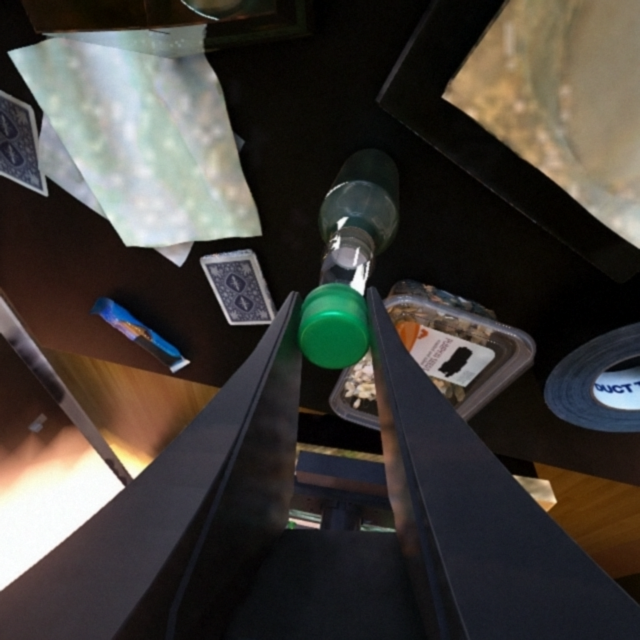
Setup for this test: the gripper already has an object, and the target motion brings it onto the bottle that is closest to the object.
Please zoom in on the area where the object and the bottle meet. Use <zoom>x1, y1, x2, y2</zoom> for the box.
<zoom>280, 220, 420, 360</zoom>
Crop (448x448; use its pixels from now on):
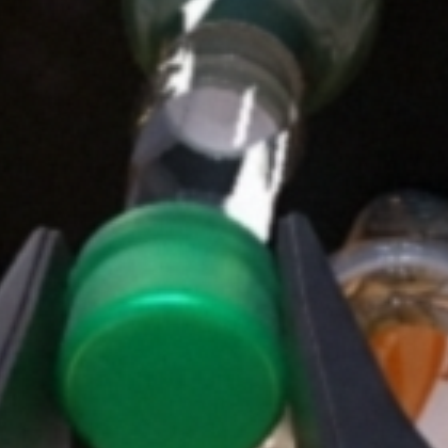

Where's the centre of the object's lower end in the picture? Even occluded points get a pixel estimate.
[175, 295]

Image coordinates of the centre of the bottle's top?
[199, 201]

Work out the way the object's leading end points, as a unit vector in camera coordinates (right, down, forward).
[0.07, -0.56, 0.83]

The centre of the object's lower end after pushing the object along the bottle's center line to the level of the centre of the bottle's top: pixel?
[196, 215]

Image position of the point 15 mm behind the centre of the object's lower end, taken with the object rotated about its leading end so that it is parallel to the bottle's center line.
[154, 377]

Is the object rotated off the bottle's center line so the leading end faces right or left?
left

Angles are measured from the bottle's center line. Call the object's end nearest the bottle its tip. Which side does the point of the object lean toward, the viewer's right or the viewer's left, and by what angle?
The viewer's left, 6°

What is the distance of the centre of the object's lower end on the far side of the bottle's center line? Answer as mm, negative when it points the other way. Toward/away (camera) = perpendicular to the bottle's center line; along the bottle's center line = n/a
+2.3

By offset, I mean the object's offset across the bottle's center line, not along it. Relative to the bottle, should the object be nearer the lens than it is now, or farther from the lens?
Nearer

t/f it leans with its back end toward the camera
true

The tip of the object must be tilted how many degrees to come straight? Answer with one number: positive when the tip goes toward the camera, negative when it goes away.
+7°
